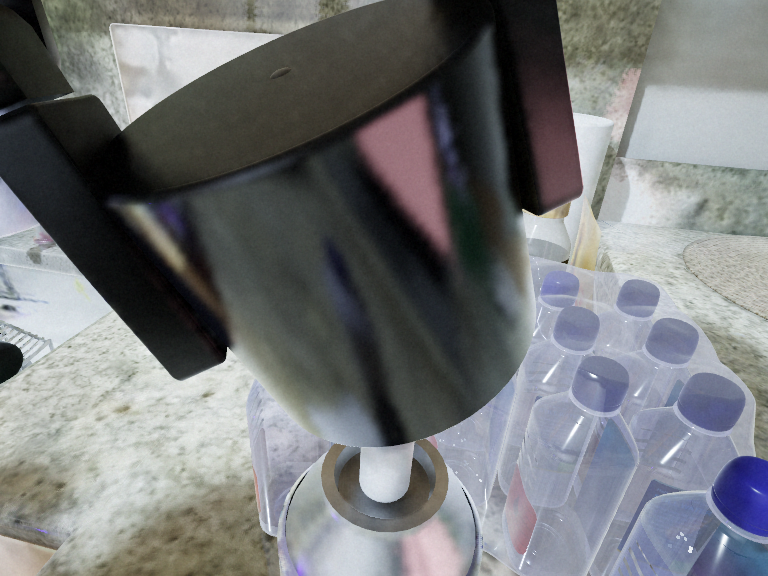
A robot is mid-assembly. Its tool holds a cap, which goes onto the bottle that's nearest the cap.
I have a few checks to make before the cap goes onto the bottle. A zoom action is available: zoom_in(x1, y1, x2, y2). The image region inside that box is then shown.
zoom_in(200, 110, 640, 550)
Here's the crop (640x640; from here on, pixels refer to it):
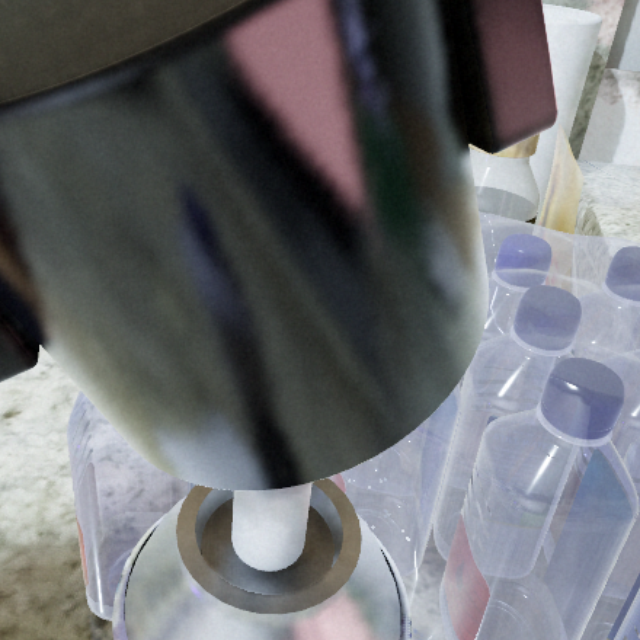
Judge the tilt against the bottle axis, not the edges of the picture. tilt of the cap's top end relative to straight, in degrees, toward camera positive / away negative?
+16°
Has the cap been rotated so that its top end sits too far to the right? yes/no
no
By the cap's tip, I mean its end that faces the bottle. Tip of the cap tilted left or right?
Right
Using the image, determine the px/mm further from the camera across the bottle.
4.9
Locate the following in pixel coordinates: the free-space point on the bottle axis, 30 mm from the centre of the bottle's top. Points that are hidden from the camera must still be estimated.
(287, 293)
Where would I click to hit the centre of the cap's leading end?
(282, 303)
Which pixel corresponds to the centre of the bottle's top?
(274, 462)
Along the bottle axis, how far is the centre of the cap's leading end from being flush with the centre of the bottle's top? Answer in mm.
28.3 mm
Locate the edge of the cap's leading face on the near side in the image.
(292, 488)
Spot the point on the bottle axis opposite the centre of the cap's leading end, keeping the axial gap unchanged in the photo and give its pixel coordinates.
(286, 304)
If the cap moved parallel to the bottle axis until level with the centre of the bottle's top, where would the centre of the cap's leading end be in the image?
(270, 461)
